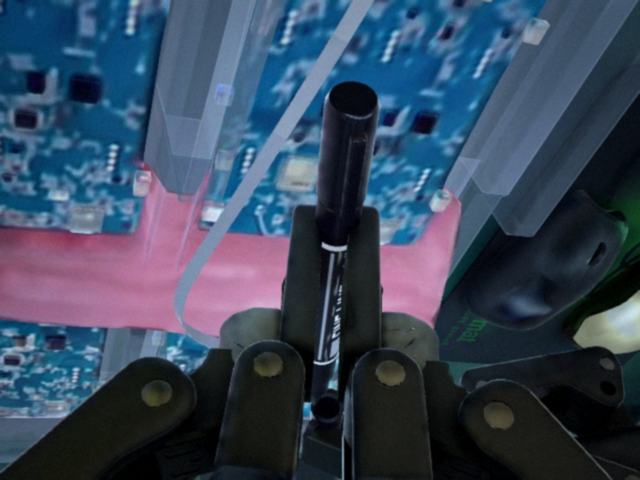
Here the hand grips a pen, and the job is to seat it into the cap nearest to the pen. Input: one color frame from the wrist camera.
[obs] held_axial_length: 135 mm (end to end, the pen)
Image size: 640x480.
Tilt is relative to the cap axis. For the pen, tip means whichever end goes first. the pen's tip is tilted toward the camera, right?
no
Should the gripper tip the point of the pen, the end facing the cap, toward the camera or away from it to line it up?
Toward the camera
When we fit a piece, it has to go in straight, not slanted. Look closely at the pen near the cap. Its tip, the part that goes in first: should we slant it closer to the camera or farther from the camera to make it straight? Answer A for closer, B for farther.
A
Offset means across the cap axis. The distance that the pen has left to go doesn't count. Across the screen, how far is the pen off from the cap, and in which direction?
4.5 mm to the left
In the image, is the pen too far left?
Yes
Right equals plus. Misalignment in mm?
-4.5 mm
